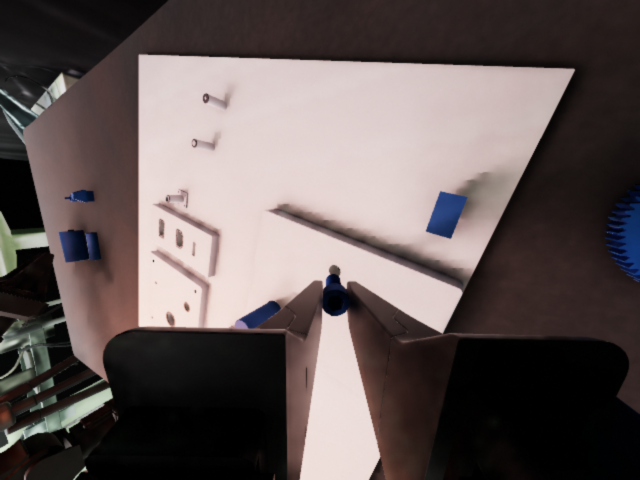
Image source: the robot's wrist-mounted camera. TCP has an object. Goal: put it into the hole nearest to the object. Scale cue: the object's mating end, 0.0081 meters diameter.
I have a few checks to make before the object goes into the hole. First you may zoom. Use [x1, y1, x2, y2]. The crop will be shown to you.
[290, 220, 420, 350]
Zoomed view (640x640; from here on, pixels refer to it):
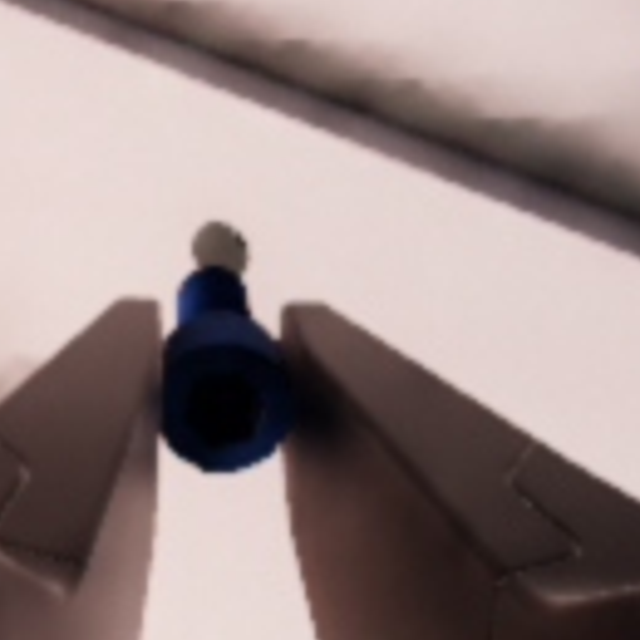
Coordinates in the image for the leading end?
x=211, y=297
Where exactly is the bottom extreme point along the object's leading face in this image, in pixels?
x=211, y=331
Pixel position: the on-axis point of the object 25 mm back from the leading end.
x=222, y=393
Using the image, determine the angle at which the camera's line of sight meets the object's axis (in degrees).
20°
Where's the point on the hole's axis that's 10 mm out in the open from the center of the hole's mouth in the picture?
x=188, y=271
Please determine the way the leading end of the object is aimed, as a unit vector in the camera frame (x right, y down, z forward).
[0.02, -0.18, 0.98]
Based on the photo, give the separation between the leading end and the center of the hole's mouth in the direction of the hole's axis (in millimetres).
32 mm
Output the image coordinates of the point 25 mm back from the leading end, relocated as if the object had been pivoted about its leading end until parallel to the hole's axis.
x=96, y=378
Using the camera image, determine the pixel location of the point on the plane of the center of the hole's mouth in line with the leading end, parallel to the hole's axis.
x=312, y=227
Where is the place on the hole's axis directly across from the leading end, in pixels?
x=106, y=323
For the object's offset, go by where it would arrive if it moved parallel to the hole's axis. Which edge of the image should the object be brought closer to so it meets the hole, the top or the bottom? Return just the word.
bottom
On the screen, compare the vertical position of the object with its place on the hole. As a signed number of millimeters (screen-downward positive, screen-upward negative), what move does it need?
+6 mm
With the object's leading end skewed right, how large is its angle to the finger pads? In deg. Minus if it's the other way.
1
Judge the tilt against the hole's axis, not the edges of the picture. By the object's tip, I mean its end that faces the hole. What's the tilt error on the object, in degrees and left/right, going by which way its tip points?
28° left
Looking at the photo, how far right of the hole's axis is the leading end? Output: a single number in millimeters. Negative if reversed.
14
